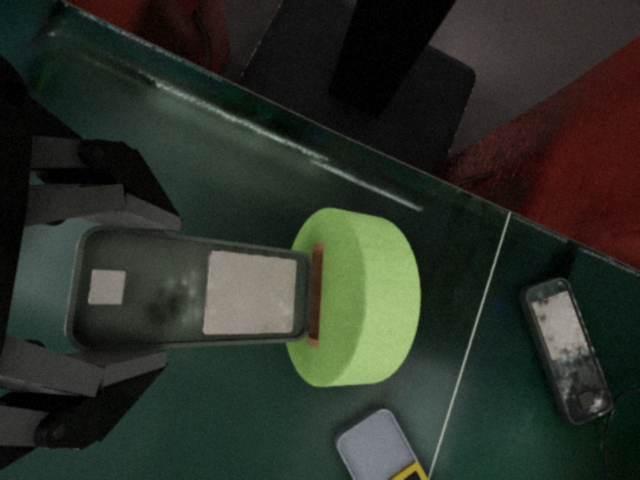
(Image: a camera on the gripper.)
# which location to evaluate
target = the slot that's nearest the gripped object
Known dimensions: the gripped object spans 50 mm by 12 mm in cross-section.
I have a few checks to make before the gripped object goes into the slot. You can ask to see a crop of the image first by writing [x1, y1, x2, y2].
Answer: [30, 50, 400, 420]
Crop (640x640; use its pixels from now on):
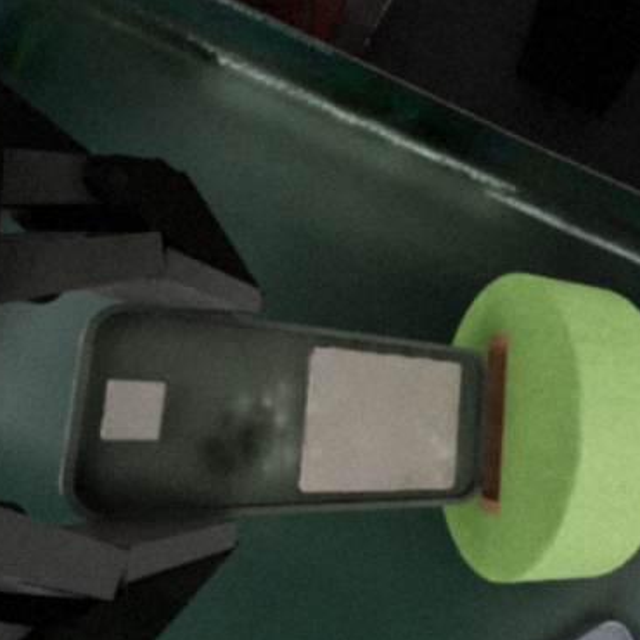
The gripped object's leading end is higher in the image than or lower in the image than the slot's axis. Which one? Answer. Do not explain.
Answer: lower
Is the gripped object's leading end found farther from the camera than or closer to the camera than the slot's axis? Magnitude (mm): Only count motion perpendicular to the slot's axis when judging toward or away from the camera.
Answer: farther, 5 mm
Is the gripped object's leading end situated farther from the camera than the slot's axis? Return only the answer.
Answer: yes
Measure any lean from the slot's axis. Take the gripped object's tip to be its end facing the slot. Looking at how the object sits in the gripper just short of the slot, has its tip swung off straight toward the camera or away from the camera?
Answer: Its tip has swung 10.0° away from the camera.
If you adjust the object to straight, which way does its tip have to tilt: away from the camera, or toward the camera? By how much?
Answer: Toward the camera, 10.0 degrees
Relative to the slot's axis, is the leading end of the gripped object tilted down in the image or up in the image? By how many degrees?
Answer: up, 0.9°
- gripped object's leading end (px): [476, 425]
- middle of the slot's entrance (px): [493, 421]
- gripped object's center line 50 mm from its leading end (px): [336, 419]
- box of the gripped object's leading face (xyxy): [462, 363, 489, 490]
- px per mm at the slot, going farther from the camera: 1.4
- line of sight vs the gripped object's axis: 53.7°
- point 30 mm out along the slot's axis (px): [408, 415]
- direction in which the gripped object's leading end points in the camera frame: [0.78, 0.13, 0.61]
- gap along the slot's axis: 4 mm
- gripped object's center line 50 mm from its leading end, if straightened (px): [327, 415]
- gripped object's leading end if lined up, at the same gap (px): [483, 420]
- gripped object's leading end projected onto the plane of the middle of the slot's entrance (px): [486, 426]
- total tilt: 10.1°
